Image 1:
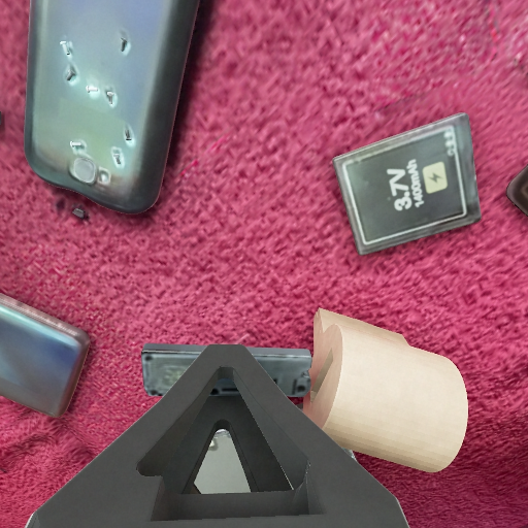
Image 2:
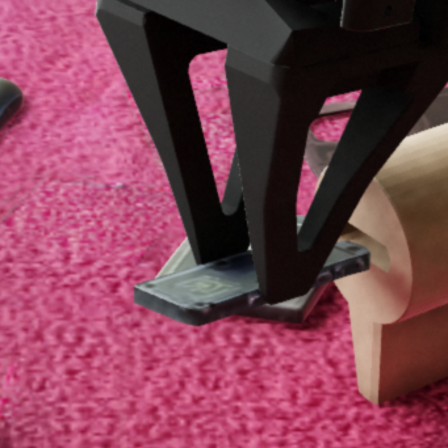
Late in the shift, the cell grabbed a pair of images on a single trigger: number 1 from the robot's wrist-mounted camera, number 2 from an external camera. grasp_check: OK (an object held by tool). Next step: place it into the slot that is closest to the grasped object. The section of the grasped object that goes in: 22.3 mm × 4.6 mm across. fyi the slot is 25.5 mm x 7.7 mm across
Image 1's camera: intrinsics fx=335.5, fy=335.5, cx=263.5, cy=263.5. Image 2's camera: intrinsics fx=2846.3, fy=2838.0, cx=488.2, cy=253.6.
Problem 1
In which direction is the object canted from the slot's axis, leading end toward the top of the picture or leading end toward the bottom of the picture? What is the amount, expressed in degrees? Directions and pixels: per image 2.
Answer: 1° down
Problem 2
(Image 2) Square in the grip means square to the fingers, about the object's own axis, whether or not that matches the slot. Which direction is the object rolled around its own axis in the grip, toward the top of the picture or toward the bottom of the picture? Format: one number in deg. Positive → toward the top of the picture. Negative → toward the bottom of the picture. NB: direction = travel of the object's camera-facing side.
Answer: 4
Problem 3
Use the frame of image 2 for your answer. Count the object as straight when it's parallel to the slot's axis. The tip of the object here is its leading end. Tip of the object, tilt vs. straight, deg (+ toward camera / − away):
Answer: -15°
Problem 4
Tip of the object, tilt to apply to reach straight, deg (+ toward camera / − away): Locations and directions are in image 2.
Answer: 15°
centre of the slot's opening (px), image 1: [321, 377]
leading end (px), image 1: [311, 373]
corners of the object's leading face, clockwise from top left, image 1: [313, 351], [316, 359], [309, 395], [307, 387]
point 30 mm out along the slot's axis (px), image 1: [250, 356]
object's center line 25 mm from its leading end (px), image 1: [250, 373]
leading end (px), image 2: [347, 247]
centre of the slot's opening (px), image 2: [361, 243]
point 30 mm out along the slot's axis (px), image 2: [266, 278]
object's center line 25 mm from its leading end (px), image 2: [281, 268]
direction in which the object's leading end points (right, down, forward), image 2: [0.64, -0.22, 0.73]
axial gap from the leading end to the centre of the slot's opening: 4 mm
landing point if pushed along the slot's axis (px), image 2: [360, 242]
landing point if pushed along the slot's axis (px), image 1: [321, 376]
